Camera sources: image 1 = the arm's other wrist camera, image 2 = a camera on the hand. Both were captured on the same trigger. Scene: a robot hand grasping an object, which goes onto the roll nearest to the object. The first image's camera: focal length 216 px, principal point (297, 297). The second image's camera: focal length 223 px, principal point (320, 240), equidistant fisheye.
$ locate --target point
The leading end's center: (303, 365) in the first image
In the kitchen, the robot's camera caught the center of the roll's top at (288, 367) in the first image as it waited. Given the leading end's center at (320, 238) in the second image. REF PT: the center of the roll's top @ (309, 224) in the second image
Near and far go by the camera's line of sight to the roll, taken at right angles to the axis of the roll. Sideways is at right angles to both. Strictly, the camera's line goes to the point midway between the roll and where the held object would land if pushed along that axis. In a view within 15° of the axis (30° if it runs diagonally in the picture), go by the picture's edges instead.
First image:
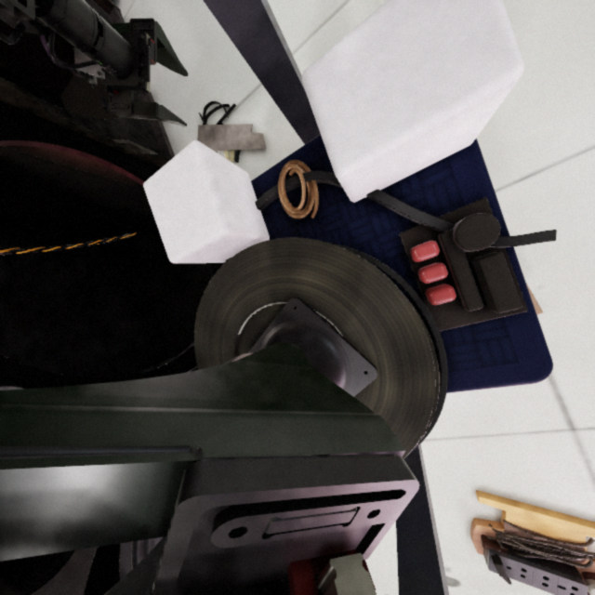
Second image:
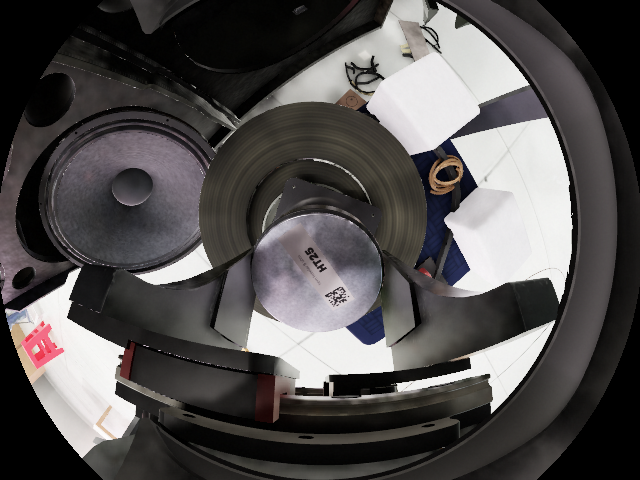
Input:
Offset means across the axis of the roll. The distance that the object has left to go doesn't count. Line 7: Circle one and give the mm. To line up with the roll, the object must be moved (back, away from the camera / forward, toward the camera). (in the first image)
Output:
Back, away from the camera, 13.4 mm
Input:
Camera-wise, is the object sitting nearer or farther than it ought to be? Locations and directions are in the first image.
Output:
nearer
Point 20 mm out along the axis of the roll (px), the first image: (278, 378)
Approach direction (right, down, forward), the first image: [0.38, -0.15, 0.91]
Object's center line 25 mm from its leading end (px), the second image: (319, 246)
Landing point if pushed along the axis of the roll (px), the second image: (320, 237)
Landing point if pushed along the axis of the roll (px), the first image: (303, 365)
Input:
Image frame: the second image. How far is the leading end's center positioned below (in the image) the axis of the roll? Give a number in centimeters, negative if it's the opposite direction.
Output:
+1.25
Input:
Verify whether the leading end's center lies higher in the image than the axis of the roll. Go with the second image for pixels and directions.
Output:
No
